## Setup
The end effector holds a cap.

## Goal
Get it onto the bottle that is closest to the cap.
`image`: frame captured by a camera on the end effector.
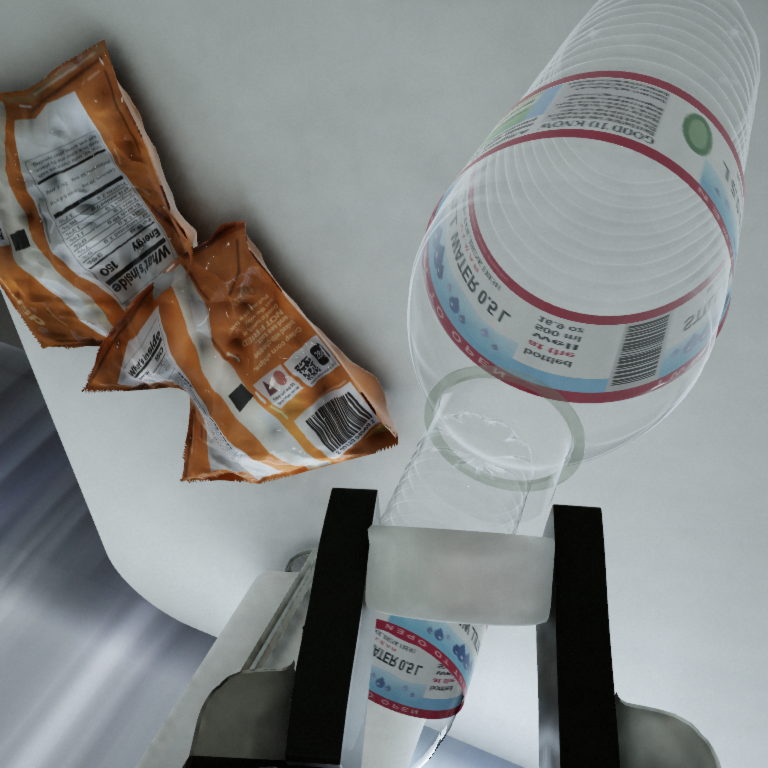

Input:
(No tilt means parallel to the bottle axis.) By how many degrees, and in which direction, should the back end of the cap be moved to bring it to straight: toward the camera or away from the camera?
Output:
35°, toward the camera

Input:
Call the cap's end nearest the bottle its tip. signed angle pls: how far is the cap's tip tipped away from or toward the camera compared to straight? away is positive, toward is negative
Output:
-35°

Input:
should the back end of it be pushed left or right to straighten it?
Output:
left

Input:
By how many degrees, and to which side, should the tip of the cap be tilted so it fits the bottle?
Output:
19° to the right

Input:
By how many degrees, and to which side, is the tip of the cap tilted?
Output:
19° to the left
